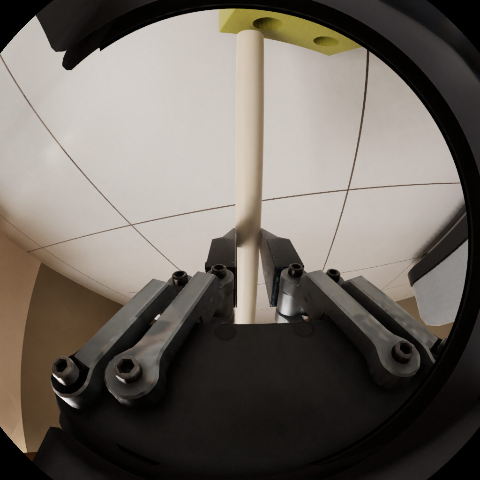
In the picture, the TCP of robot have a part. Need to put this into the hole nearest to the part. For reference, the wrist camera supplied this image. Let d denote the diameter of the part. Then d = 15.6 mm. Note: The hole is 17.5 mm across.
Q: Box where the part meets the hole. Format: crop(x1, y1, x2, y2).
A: crop(180, 0, 300, 120)
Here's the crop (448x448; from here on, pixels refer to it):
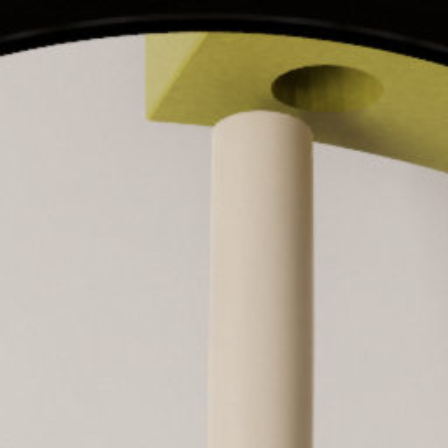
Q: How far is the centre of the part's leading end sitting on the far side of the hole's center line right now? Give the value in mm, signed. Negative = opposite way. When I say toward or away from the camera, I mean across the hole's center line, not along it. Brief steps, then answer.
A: Leading end at (261, 134), hole at (327, 89)
Gap along the axis ≈ 8.6 mm
Pushed straight in, it lands at (260, 94)
Its miss has a component of 3.9 px further from the camera
Scale that way ≈ 2.67 px/mm
Offset = 3.9 / 2.67 = 1.5 mm
=> 1.5
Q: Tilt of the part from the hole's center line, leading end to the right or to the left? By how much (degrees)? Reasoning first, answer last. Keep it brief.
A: Leading end at (261, 134)
50 mm back along its center line: (260, 405)
If it were straight, that would be at (268, 410)
The difference has a component of 6.4 px to the left
At about 6.58 px/mm, that's 6.4 / 6.58 = 1.0 mm
Its rear end leans asin(1.0 / 50) = 1° that way, so its leading end points to the right
=> right, 1°
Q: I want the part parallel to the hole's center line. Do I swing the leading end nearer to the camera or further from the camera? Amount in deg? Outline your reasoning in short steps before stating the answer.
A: If it were straight, the part would be seen about 63° from end-on
It's seen about 58° from end-on
Its rear end leans 63 - 58 = 5° nearer to the camera, so its leading end points further from the camera
=> nearer, 5°
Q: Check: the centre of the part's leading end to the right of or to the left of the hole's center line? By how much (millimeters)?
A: left, 10.5 mm
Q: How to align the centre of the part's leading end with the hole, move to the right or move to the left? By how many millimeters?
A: right, 10.5 mm
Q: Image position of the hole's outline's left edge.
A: (270, 89)
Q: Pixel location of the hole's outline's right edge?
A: (383, 91)
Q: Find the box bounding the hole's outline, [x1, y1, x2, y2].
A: [270, 64, 383, 112]
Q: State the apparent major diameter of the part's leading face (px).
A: 100 px
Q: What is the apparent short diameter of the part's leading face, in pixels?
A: 46 px
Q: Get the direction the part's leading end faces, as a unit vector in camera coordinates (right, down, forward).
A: [0.01, -0.92, -0.40]
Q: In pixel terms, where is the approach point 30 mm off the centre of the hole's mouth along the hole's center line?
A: (333, 242)
